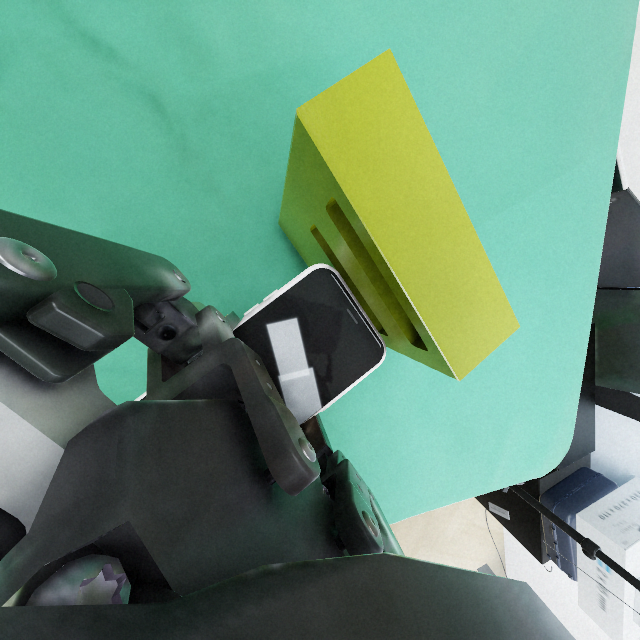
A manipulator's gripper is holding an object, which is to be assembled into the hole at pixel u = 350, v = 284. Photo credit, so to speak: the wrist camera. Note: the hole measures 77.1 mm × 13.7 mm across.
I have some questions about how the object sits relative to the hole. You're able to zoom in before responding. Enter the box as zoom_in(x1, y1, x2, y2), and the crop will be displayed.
zoom_in(240, 180, 470, 410)
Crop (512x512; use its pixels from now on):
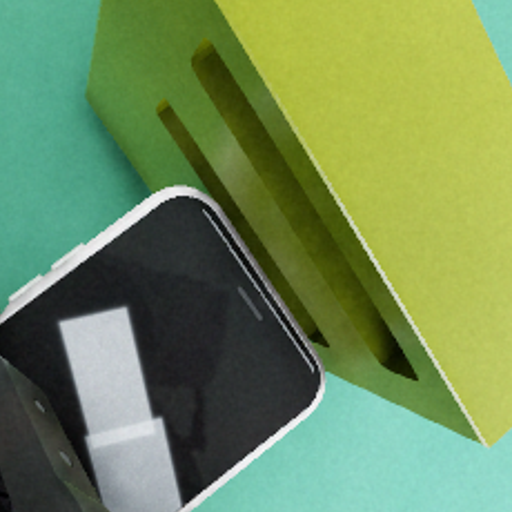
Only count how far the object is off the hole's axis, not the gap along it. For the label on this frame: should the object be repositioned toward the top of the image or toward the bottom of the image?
Top
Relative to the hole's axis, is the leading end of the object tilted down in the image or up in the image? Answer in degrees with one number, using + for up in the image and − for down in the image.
-1.0
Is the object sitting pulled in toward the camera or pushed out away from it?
Pushed out away from the camera, 5.7 mm.
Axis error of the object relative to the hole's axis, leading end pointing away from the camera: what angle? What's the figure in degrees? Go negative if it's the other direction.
-2.8
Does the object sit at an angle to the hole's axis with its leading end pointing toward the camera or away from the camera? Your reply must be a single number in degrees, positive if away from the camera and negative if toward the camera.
-2.8
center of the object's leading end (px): (267, 282)
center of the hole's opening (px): (245, 232)
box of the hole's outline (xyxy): [153, 95, 333, 349]
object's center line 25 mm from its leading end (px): (195, 338)
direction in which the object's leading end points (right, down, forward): [0.79, -0.60, 0.06]
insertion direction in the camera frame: [0.78, -0.61, 0.11]
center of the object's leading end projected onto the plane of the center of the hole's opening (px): (273, 278)
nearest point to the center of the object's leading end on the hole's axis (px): (239, 237)
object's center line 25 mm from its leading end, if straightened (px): (196, 339)
